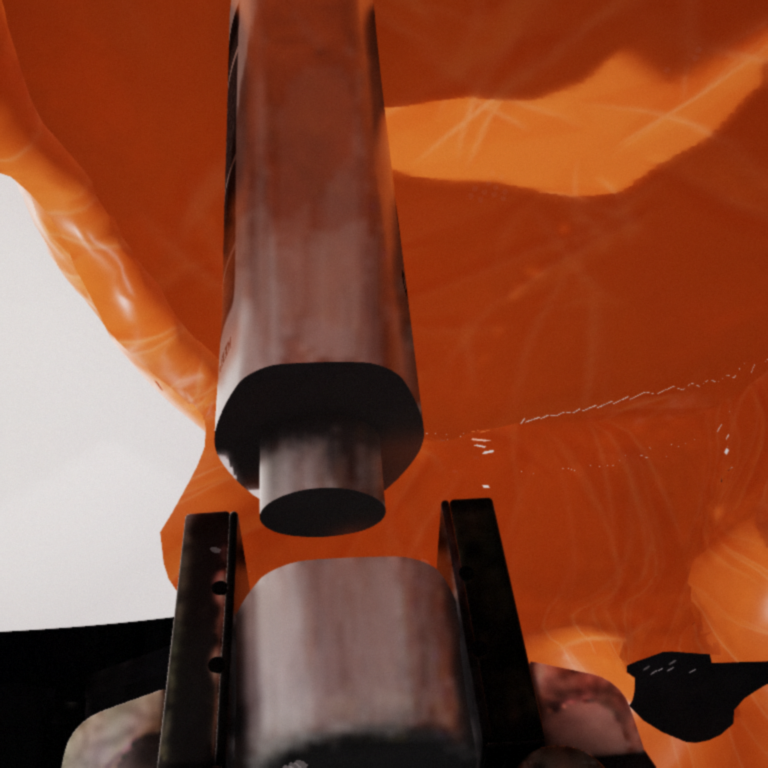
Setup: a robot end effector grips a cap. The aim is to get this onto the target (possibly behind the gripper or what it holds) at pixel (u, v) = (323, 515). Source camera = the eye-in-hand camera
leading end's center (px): (346, 633)
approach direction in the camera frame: [-0.07, -0.85, 0.51]
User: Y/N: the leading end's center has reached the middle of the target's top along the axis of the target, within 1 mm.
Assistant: no
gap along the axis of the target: 0.0165 m
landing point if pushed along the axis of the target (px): (340, 521)
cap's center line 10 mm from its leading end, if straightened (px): (349, 709)
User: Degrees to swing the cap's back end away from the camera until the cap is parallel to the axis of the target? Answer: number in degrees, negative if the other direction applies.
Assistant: 7.0
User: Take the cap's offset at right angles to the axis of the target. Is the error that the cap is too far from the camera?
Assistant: Yes
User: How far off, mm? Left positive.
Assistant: -2.5 mm
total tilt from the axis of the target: 7.0°
